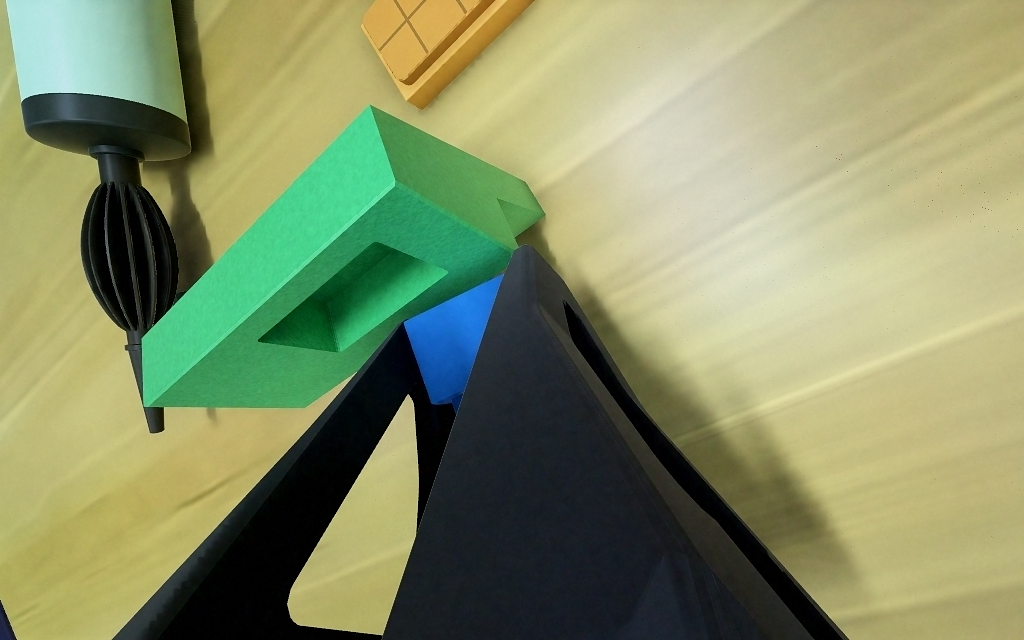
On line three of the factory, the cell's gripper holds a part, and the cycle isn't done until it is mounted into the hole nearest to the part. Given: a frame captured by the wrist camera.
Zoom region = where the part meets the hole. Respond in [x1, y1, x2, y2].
[200, 10, 800, 610]
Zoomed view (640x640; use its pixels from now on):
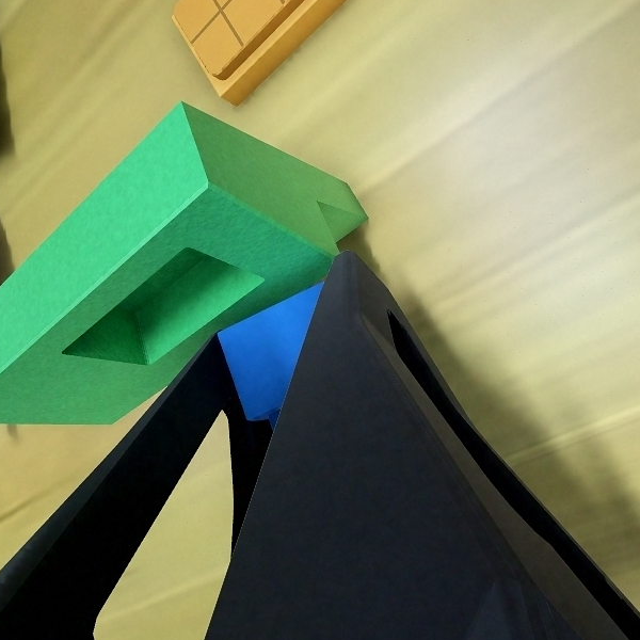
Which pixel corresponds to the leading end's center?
[295, 308]
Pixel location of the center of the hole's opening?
[164, 315]
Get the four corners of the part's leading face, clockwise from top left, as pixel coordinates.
[215, 333], [354, 265], [368, 286], [247, 344]
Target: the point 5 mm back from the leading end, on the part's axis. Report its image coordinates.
[304, 329]
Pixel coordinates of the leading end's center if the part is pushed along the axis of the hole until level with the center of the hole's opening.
[291, 297]
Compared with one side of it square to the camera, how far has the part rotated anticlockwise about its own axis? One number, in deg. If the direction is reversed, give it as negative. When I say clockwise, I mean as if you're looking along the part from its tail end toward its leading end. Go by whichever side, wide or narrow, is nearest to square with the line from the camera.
12
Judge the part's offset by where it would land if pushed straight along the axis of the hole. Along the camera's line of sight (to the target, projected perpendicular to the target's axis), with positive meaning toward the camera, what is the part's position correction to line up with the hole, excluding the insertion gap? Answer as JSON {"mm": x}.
{"mm": 7.6}
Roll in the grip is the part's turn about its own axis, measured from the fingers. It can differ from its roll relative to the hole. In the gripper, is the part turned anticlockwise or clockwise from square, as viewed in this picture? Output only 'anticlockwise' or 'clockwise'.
clockwise
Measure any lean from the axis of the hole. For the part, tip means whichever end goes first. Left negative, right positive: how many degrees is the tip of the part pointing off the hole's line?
-2°
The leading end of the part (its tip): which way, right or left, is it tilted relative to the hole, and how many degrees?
Left, 2°
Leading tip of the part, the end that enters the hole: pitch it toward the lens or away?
Away
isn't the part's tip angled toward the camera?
yes
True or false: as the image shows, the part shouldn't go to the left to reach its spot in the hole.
False
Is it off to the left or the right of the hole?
right
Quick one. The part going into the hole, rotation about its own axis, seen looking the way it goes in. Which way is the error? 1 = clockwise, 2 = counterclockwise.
1
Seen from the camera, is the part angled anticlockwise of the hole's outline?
No
